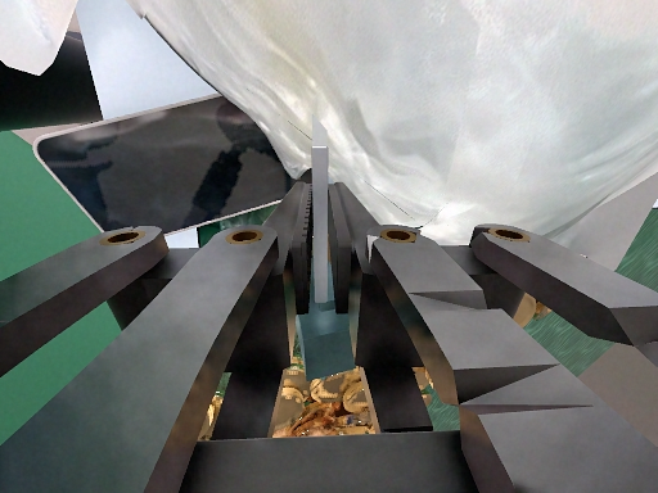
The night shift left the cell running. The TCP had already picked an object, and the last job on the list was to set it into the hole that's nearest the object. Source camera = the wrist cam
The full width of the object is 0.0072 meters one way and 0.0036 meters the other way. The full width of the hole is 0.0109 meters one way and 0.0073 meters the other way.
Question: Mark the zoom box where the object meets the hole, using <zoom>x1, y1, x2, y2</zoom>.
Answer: <zoom>260, 220, 390, 350</zoom>
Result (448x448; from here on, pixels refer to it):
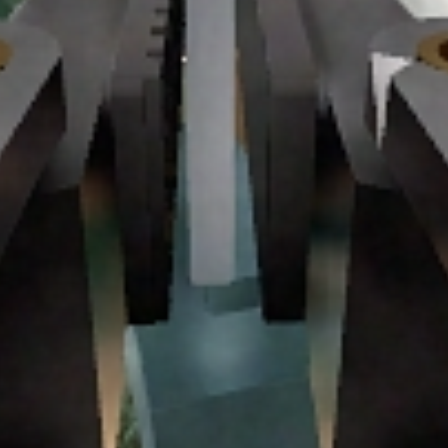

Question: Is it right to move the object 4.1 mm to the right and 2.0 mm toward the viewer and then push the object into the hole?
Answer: No. Tilt the object's back end 4 degrees toward the viewer, pivoting on its leading end. Turn it 12 degrees anticlockwise, as seen from its back end. Then make that move, and guide it straight in.

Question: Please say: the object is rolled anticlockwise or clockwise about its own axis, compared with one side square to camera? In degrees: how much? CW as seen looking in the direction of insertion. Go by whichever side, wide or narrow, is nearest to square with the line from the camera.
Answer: Unclear from this view: somewhere between 21 degrees clockwise and 12 degrees anticlockwise. A closer look or another angle would help.

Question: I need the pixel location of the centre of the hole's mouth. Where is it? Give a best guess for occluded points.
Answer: (236, 295)

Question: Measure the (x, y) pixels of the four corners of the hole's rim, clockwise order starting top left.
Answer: (199, 286), (261, 274), (273, 304), (209, 317)

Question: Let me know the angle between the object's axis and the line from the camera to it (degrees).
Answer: 50

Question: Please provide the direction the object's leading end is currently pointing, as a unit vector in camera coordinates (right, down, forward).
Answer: [-0.01, 0.89, 0.45]

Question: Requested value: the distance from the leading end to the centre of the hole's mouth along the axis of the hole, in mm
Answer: 1.8

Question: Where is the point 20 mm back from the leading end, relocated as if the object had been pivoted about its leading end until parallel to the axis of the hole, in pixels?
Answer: (210, 185)

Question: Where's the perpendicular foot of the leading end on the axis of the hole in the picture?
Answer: (236, 287)

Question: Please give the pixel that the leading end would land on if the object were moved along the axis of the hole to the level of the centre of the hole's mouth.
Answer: (211, 287)
